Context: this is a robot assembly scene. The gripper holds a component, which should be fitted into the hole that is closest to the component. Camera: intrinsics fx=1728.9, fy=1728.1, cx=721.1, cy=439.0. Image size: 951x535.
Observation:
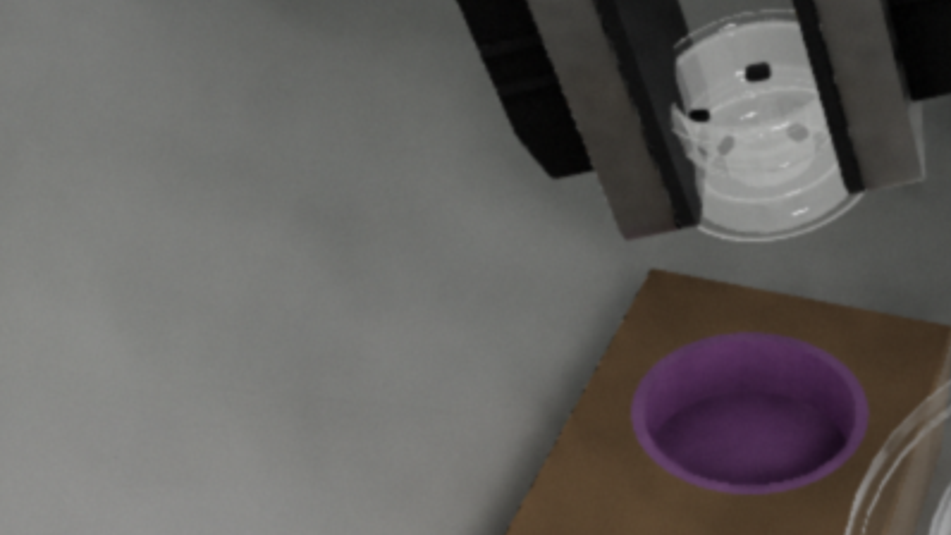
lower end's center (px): (775, 177)
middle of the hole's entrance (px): (749, 409)
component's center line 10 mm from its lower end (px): (755, 87)
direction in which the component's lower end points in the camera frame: [0.20, 0.67, 0.71]
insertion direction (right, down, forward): [0.01, 0.72, 0.69]
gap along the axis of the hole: 25.9 mm
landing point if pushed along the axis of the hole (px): (771, 389)
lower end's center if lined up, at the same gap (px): (751, 197)
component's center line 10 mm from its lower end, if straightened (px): (777, 82)
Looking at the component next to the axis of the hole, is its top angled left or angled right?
left
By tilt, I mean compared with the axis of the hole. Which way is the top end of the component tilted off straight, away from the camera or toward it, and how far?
Toward the camera, 3.0 degrees
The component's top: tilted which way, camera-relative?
Toward the camera.
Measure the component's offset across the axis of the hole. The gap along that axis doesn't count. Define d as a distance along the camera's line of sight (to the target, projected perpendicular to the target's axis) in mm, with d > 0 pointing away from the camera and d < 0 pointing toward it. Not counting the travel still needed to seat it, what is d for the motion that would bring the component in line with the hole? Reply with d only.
-3.1
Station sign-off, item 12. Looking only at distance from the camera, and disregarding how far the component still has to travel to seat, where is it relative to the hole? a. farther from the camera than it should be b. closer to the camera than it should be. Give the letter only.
a
